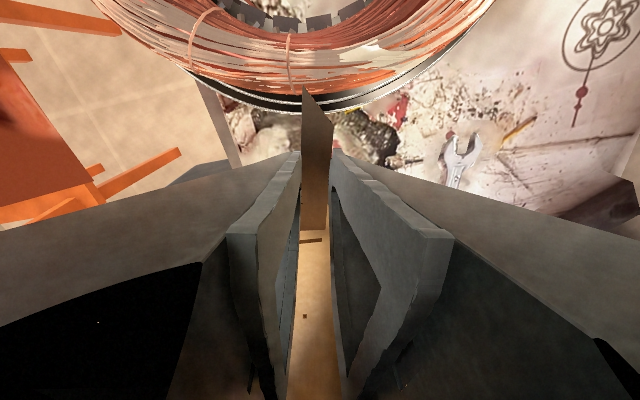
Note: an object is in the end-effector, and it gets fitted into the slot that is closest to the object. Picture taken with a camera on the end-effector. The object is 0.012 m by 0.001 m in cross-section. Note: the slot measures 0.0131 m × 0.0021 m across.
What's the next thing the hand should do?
Tilt the object's tail end 10° left and 7° away from the camera, pivoting on its leading end. Roll it 4° clockwise, as seen from its tail end. Move the object 3.5 mm left and 2.5 mm toward the camera. Then slide it straight in.

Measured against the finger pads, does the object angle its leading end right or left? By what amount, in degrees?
right, 1°

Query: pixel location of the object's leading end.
(312, 229)

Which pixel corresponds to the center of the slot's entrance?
(307, 241)

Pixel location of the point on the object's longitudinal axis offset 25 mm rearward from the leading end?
(313, 191)

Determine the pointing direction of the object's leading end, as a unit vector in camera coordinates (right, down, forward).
[-0.04, 0.66, 0.75]

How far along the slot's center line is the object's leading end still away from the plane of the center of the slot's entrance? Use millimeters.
4.0 mm

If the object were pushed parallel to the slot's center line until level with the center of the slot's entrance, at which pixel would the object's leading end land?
(313, 234)

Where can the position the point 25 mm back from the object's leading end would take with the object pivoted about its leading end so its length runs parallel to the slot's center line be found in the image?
(299, 189)
